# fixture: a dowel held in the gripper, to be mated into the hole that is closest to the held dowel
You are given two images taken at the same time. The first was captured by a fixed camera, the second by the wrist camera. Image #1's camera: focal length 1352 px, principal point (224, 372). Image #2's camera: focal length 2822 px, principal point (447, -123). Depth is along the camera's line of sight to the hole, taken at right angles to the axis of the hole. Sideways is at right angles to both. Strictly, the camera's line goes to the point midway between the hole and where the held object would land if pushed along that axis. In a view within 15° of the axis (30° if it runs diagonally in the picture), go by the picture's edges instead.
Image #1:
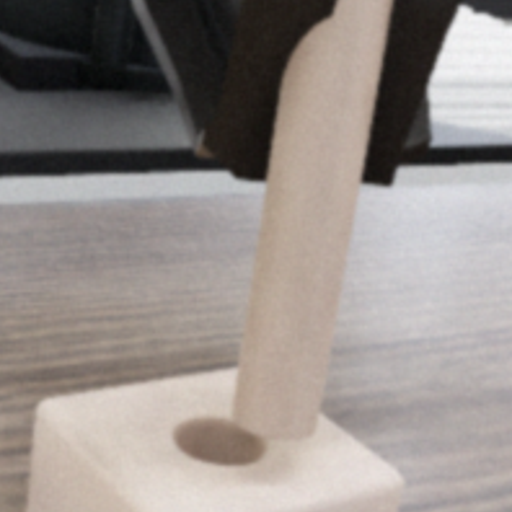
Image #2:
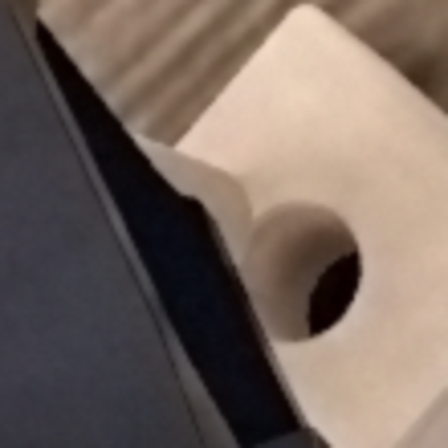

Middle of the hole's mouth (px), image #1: (220, 438)
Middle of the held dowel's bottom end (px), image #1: (273, 422)
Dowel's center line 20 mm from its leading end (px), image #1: (306, 236)
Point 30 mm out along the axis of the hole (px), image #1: (264, 169)
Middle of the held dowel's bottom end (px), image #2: (195, 227)
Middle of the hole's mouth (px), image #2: (292, 271)
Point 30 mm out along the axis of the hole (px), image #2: (109, 170)
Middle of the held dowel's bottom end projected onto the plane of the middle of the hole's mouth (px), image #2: (221, 241)
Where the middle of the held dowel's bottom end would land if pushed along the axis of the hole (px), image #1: (266, 461)

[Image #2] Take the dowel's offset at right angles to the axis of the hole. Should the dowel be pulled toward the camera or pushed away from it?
pulled

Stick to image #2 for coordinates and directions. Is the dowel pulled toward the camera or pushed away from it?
pushed
